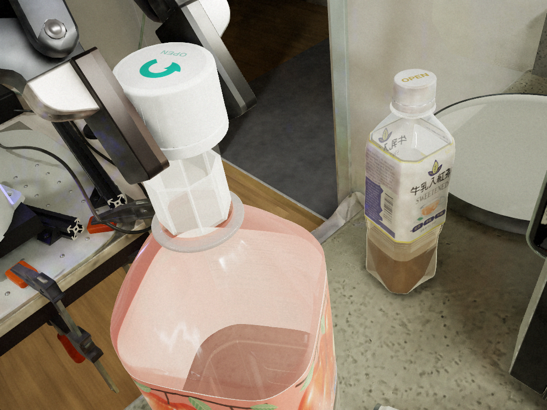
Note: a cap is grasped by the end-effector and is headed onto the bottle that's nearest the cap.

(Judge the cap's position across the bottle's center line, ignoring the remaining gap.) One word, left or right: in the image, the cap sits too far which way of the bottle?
right
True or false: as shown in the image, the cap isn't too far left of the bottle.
True
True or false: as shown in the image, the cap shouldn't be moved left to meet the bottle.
False
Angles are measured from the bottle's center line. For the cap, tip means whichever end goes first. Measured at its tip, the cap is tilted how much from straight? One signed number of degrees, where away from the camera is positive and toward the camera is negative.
+4°
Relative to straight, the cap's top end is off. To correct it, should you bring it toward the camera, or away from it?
away
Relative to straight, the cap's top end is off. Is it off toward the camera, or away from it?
toward
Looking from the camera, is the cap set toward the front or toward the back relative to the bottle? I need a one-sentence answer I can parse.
It is set toward the back.
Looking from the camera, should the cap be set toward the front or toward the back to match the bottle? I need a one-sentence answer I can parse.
It should be set toward the front.
